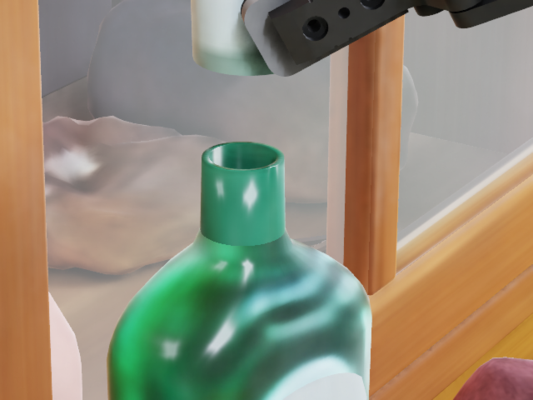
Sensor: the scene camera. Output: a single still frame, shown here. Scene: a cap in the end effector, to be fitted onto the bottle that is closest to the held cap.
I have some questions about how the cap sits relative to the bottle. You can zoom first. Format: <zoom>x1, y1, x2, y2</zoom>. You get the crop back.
<zoom>130, 0, 340, 210</zoom>
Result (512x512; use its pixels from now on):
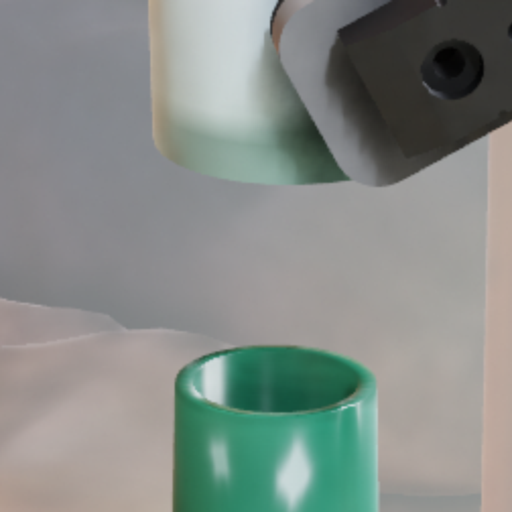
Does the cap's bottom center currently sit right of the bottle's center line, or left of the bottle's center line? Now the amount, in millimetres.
Right, 2.3 mm
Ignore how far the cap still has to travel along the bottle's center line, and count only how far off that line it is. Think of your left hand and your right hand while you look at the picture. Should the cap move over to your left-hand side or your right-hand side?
It should move over to the left-hand side.
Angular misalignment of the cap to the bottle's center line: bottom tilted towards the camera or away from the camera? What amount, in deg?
Away, 1°
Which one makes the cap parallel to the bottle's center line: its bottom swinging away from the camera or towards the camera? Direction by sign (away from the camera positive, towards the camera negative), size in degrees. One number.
-1
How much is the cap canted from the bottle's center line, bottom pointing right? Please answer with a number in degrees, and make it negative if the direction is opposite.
1
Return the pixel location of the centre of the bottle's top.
(275, 381)
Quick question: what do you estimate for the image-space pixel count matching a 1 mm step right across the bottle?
9.2
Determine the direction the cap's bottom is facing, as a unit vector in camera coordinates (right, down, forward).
[0.02, 0.91, 0.41]
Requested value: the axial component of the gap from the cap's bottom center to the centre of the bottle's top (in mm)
28.4 mm
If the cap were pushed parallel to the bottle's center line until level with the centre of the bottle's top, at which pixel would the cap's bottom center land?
(296, 379)
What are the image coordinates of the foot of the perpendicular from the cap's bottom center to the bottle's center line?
(276, 134)
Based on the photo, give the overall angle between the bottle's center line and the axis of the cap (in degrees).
2°
